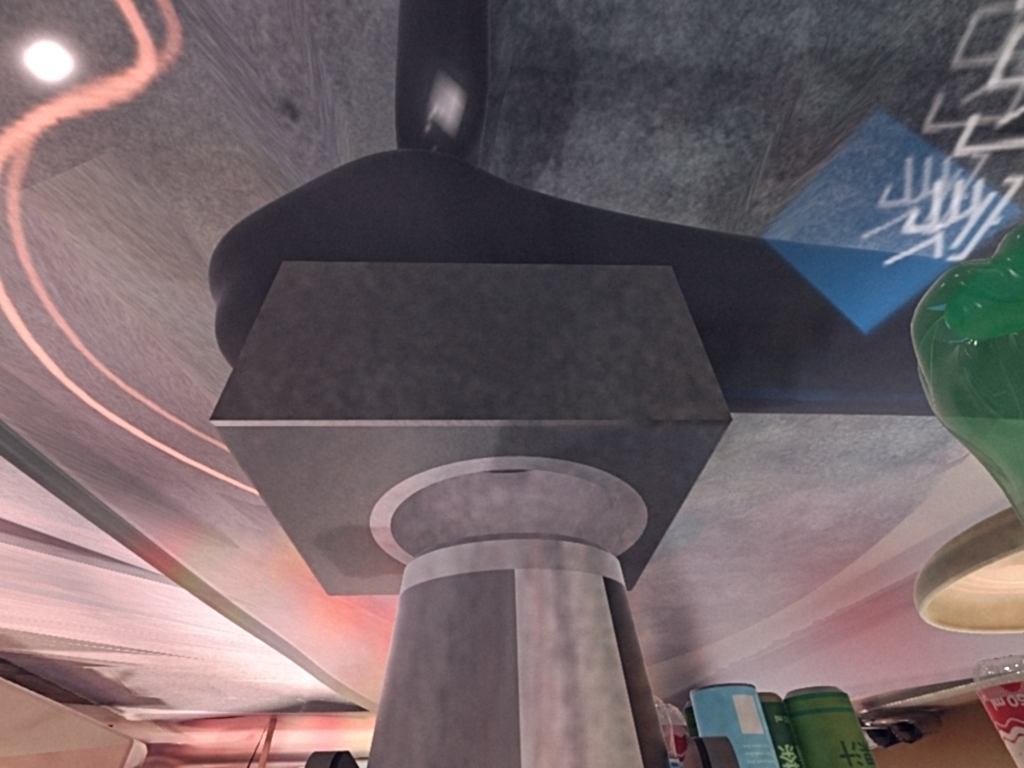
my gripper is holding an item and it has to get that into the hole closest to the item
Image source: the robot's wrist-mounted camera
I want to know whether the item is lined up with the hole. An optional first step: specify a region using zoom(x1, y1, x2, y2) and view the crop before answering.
zoom(260, 288, 740, 768)
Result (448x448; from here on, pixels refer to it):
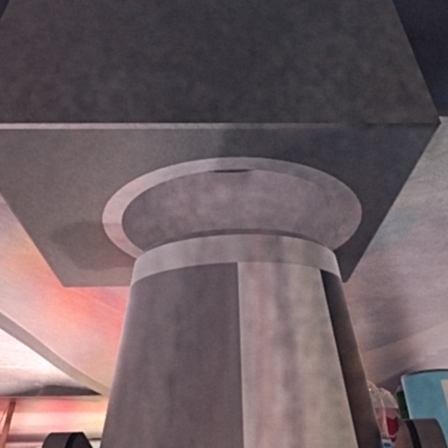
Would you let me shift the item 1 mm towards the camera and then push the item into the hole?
Not yet. Tilt the item's back end 6.7° towards the camera, pivoting on its leading end. Then make that move, and push it straight in.
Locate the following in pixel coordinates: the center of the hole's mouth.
(232, 227)
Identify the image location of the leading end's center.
(235, 259)
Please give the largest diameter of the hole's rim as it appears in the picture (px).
221 px
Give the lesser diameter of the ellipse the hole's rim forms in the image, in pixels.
99 px
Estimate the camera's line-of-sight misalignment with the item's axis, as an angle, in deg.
74.9°
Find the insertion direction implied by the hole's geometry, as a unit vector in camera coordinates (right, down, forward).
[-0.03, -0.75, 0.66]
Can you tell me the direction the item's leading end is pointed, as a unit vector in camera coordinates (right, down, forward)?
[-0.03, -0.82, 0.57]
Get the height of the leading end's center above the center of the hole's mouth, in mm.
8 mm
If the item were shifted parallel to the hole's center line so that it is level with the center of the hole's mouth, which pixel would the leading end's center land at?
(234, 229)
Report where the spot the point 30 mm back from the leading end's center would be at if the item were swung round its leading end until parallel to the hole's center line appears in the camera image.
(239, 392)
